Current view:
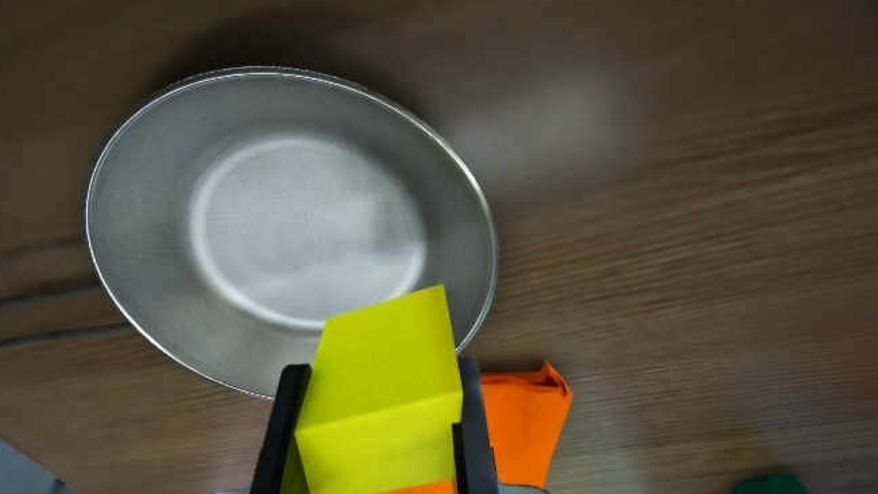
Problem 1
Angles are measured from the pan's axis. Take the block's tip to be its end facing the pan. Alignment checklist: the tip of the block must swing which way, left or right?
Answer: left
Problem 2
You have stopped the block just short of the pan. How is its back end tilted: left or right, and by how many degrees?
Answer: Left, 3°
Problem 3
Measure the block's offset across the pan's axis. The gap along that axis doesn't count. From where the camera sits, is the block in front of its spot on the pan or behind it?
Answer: behind
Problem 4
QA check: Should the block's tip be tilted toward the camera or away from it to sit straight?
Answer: The tip should be tilted 6° toward the camera.
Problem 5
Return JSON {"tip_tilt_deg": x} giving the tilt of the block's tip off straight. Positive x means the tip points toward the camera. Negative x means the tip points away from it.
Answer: {"tip_tilt_deg": -6}
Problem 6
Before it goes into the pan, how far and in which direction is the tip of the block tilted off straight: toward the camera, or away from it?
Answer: 6° away from the camera
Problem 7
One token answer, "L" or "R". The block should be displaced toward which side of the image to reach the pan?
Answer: L
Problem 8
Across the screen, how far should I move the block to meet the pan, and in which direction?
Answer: 31.3 mm to the left
